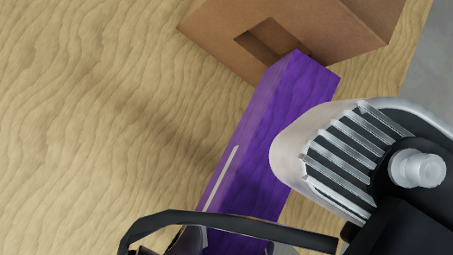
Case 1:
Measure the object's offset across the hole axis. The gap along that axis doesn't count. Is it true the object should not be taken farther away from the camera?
Yes
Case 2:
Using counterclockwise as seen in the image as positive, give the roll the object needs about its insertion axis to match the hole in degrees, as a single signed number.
-9
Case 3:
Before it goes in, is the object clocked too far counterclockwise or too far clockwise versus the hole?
counterclockwise
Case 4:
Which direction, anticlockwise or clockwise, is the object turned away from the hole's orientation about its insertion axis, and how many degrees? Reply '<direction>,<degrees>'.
anticlockwise,9
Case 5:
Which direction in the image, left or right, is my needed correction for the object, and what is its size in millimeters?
Left, 21 mm
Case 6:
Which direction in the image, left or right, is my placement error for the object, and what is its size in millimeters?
Right, 21 mm
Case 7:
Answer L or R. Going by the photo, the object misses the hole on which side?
R
